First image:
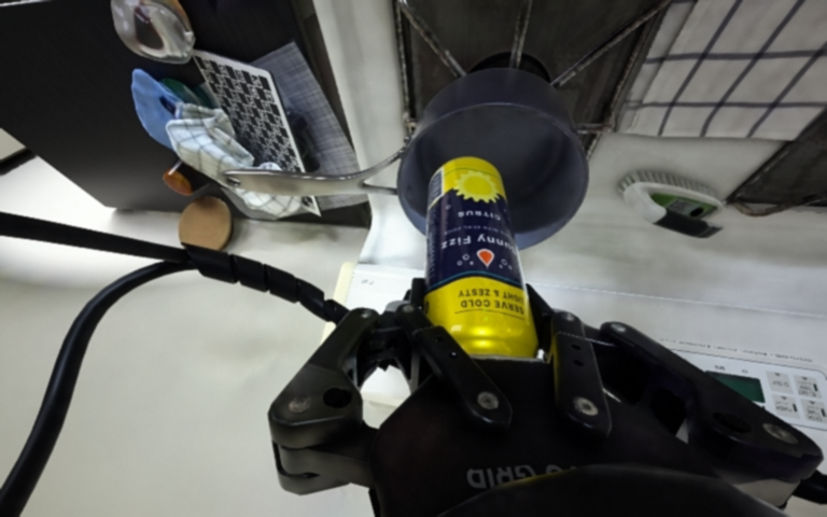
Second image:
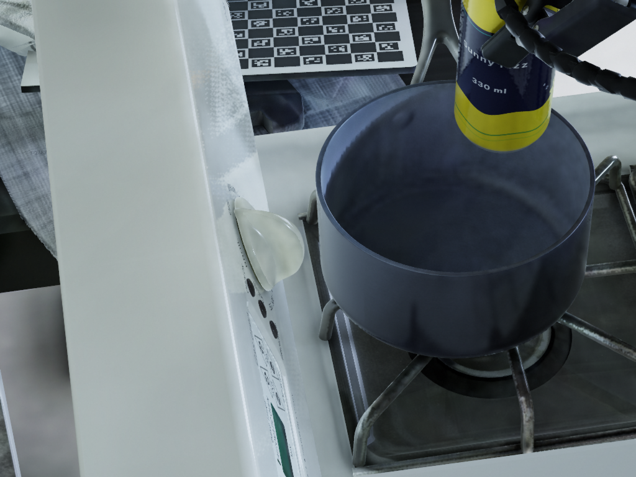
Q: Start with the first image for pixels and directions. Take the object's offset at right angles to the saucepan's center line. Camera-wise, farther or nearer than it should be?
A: Nearer
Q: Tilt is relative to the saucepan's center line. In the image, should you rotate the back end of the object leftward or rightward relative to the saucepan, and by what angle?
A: Leftward, 8°
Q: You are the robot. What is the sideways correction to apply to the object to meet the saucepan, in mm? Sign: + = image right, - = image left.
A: +18 mm
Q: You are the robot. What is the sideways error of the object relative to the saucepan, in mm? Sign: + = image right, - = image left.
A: -18 mm
